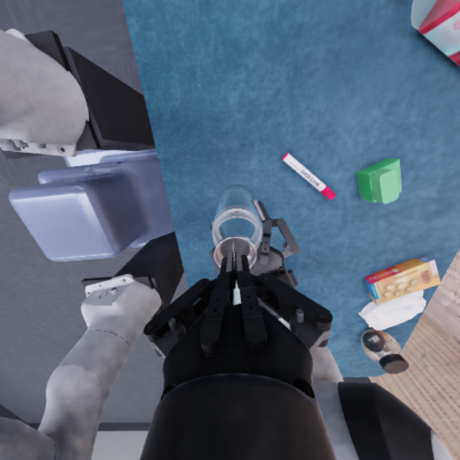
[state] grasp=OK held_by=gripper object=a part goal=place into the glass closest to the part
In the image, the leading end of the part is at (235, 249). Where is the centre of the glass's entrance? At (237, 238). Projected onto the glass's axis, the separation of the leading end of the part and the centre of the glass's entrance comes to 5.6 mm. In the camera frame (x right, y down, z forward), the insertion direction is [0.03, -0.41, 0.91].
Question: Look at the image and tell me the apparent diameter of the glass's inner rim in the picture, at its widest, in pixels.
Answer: 44 px
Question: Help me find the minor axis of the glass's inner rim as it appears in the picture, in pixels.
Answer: 38 px
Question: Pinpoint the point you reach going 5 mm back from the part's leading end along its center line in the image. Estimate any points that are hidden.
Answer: (235, 251)
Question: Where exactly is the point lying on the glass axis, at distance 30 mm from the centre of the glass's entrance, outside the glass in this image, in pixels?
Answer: (237, 251)
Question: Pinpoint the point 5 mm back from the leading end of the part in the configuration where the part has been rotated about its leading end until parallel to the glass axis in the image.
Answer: (235, 251)
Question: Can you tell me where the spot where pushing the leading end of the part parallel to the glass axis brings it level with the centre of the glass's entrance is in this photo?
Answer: (235, 246)
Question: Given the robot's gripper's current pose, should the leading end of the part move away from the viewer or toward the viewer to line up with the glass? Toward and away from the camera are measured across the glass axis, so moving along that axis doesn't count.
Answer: Toward
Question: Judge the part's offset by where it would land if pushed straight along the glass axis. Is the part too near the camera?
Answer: No
